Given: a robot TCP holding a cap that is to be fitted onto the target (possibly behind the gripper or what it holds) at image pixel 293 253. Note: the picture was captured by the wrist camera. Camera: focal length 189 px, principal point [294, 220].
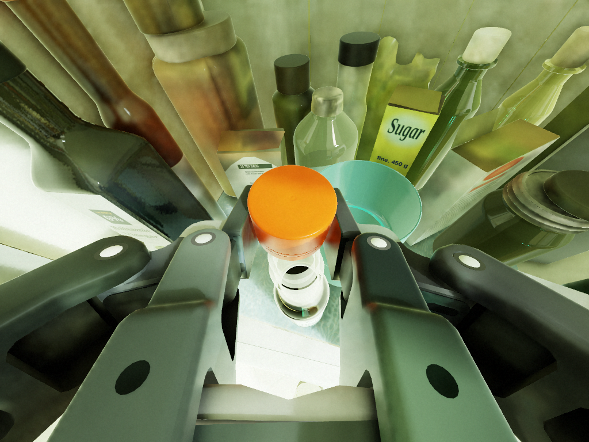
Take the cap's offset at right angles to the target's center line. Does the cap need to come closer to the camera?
Yes.

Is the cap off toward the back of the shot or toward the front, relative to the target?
Toward the back

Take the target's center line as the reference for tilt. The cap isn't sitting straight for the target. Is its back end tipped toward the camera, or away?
Toward

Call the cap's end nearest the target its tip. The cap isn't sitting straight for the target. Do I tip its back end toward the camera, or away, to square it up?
Away

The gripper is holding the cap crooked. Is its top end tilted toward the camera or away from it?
toward

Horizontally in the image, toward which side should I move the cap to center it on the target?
The left.

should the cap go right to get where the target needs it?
no

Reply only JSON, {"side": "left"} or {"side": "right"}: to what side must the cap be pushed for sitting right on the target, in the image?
{"side": "left"}

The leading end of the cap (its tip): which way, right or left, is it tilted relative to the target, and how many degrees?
Left, 5°

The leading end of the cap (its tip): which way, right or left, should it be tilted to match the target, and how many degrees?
Right, 5°
